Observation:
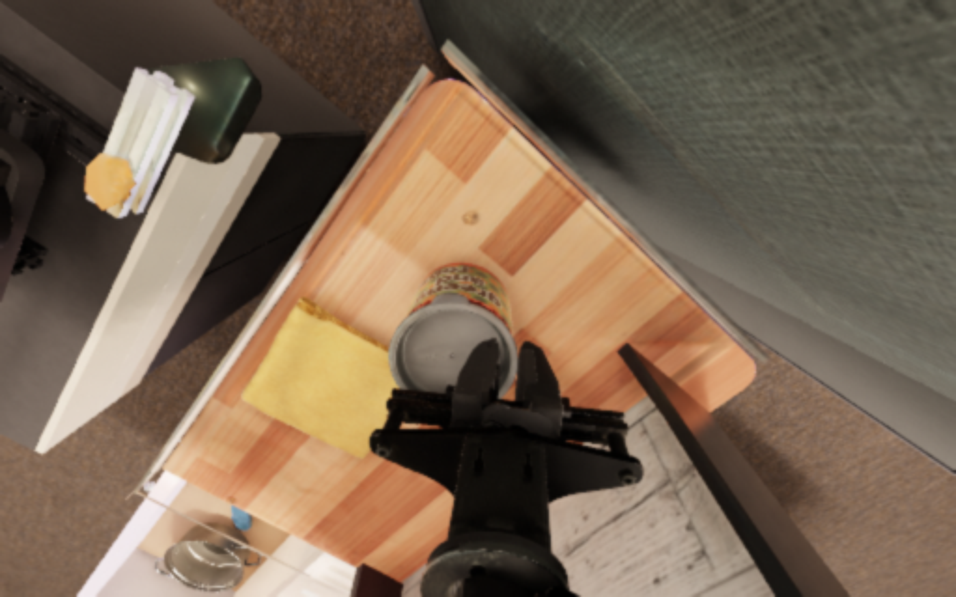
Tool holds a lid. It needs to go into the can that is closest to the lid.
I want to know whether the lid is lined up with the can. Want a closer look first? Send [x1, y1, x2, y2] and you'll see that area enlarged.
[360, 240, 560, 440]
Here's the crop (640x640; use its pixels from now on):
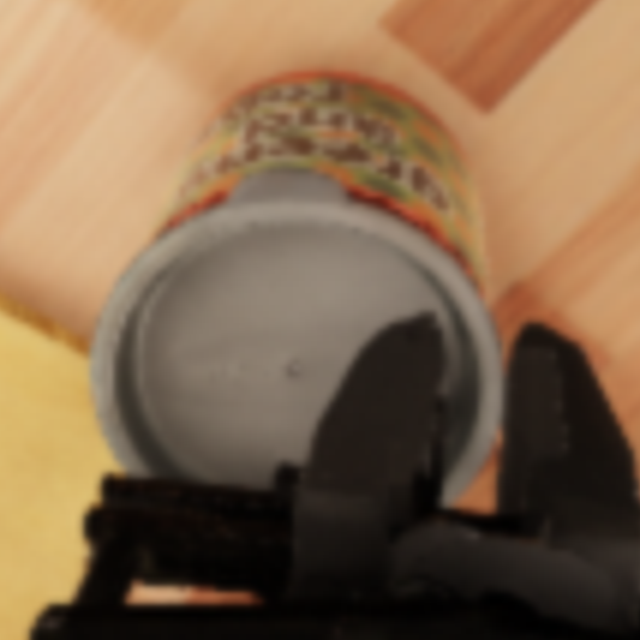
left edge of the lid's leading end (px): (131, 343)
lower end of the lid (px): (300, 369)
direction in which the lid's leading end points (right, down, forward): [0.02, -0.35, 0.94]
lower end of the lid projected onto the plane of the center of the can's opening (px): (303, 351)
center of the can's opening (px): (304, 350)
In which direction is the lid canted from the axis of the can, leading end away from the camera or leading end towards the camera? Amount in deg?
away, 4 deg
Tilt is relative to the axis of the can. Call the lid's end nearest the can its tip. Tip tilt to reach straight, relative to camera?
4° toward the camera.
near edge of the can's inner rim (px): (330, 185)
